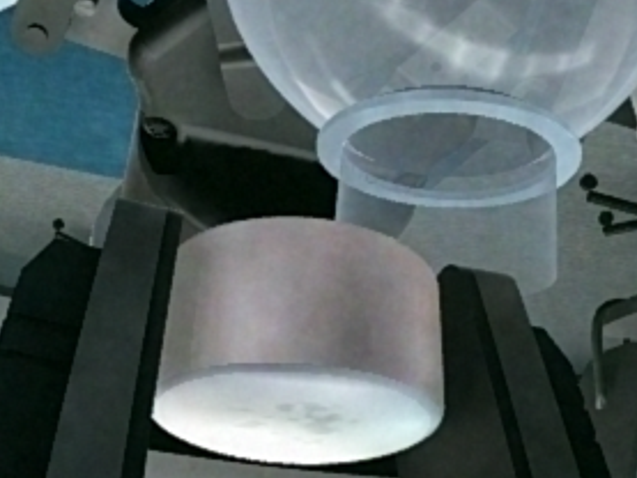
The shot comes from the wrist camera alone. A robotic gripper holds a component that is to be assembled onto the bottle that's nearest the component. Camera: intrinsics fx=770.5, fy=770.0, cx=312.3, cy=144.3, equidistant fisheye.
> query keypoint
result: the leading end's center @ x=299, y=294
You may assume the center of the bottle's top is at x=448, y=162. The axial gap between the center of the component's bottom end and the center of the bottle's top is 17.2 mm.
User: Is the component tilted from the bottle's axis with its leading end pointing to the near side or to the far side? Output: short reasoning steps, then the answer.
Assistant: If it were straight, the component would be seen about 77° from end-on
It's seen about 61° from end-on
Its tail end leans 77 - 61 = 16° to the near side, so its leading end points to the far side
So: Far side
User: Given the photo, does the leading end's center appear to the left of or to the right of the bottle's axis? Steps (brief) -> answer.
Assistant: Leading end at x=299, y=294, bottle at x=448, y=162
Gap along the axis ≈ 17.2 mm
Pushed straight on, it lands at x=315, y=149
Its miss has a component of 133.8 px left
Scale that way ≈ 8.62 px/mm
Offset = 133.8 / 8.62 = 15.5 mm
So: Left
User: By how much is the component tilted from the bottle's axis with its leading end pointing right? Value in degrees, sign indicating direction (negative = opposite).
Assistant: -5
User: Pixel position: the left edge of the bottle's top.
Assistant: x=315, y=152
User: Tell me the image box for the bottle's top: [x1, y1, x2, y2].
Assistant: [317, 99, 581, 208]
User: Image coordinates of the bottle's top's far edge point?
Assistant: x=435, y=207
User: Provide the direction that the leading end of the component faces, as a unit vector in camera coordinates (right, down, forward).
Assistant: [0.04, -0.77, 0.64]
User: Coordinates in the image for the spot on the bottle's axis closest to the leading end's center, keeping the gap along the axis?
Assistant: x=441, y=307
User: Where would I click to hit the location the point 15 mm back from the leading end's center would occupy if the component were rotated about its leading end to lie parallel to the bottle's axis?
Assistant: x=283, y=431
